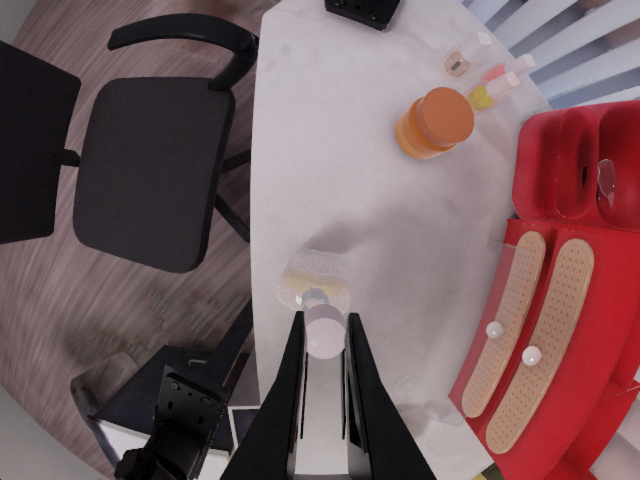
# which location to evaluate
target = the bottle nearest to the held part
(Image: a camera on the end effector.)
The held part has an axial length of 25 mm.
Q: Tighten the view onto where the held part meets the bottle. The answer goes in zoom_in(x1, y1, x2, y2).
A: zoom_in(290, 270, 400, 380)
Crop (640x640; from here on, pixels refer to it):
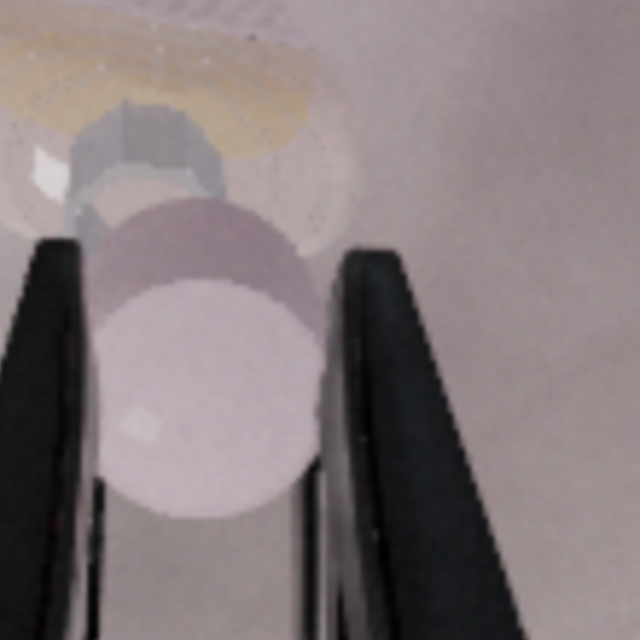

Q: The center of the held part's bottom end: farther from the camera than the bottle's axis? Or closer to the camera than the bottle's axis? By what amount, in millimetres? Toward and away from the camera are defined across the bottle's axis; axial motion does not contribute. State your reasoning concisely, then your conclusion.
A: Leading end at (195, 314), bottle at (142, 244)
Gap along the axis ≈ 11.8 mm
Pushed straight on, it lands at (191, 264)
Its miss has a component of 21.7 px farther from the camera
Scale that way ≈ 9.84 px/mm
Offset = 21.7 / 9.84 = 2.2 mm
Final answer: 2.2 mm farther

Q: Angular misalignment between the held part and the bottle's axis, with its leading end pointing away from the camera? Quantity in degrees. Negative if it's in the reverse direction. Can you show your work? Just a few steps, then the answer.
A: Leading end at (195, 314)
20 mm back along its center line: (200, 388)
If it were straight, that would be at (203, 420)
The difference has a component of 30.5 px closer to the camera
At about 11.61 px/mm, that's 30.5 / 11.61 = 2.6 mm
Its tail end leans asin(2.6 / 20) = 7° that way, so its leading end points farther from the camera
Final answer: 7

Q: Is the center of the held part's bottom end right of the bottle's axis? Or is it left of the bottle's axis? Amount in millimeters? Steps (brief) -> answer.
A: Leading end at (195, 314), bottle at (142, 244)
Gap along the axis ≈ 11.8 mm
Pushed straight on, it lands at (191, 264)
Its miss has a component of 48.1 px right
Scale that way ≈ 10.72 px/mm
Offset = 48.1 / 10.72 = 4.5 mm
Final answer: 4.5 mm right

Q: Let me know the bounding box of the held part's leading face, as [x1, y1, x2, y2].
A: [74, 197, 316, 426]

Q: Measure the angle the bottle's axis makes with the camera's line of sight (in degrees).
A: 21

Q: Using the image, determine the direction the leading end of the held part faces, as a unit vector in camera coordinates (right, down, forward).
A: [-0.01, 0.01, 1.00]

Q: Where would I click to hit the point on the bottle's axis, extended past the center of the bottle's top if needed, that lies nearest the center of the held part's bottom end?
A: (142, 293)
